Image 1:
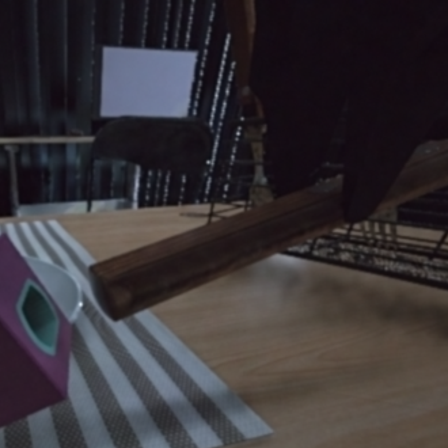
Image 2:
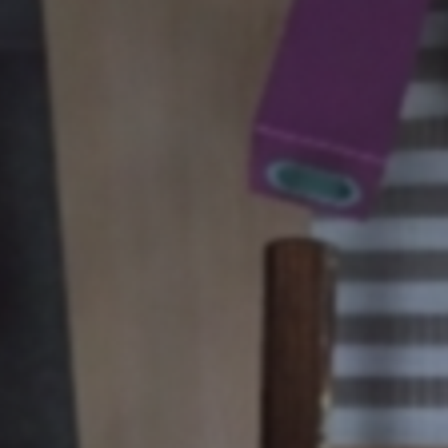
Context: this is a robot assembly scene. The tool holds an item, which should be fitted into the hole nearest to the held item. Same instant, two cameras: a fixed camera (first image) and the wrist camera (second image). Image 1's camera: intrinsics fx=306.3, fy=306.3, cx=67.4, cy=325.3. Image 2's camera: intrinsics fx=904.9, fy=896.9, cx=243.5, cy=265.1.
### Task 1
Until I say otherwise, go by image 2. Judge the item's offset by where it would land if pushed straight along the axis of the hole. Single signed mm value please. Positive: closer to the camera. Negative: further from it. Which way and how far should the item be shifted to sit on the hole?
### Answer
2.9
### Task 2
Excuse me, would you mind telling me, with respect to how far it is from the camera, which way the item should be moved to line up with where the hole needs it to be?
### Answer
Nearer the camera
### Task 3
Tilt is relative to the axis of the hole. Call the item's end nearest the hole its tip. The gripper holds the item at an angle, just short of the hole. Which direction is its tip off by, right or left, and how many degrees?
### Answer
Left, 13 degrees
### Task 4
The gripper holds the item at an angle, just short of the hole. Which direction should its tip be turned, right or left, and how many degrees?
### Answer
Right, 13 degrees
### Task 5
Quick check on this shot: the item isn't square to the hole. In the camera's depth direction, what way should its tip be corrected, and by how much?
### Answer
Away from the camera, 14°
